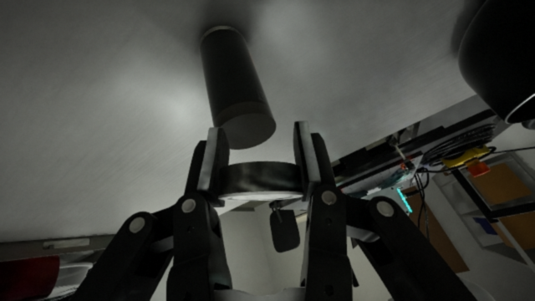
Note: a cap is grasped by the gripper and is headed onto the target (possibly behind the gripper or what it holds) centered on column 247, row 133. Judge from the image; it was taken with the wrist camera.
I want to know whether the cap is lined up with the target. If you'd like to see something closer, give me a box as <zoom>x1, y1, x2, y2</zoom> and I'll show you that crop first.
<zoom>110, 0, 370, 260</zoom>
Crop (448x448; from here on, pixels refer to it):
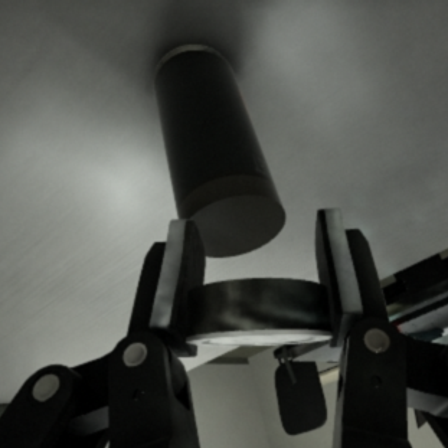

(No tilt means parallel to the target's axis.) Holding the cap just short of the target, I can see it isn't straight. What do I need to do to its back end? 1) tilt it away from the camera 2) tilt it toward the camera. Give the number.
2

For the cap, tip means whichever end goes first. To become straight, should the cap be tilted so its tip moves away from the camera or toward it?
It should be tilted so its tip moves away from the camera.

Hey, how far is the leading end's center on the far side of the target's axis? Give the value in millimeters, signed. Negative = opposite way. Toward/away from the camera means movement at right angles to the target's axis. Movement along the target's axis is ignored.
-18

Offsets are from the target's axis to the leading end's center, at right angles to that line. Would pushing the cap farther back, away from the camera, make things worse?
No

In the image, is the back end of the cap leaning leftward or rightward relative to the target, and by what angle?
Leftward, 14°

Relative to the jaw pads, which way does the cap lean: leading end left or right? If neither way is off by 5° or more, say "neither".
neither
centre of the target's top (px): [235, 230]
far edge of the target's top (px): [242, 254]
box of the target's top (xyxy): [182, 195, 285, 257]
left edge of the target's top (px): [183, 244]
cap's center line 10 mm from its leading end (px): [259, 330]
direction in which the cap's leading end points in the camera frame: [-0.04, -0.95, 0.30]
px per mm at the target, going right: 2.6
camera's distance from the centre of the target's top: 13.2 cm
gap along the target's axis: 35 mm
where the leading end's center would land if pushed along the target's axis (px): [231, 200]
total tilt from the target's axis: 17°
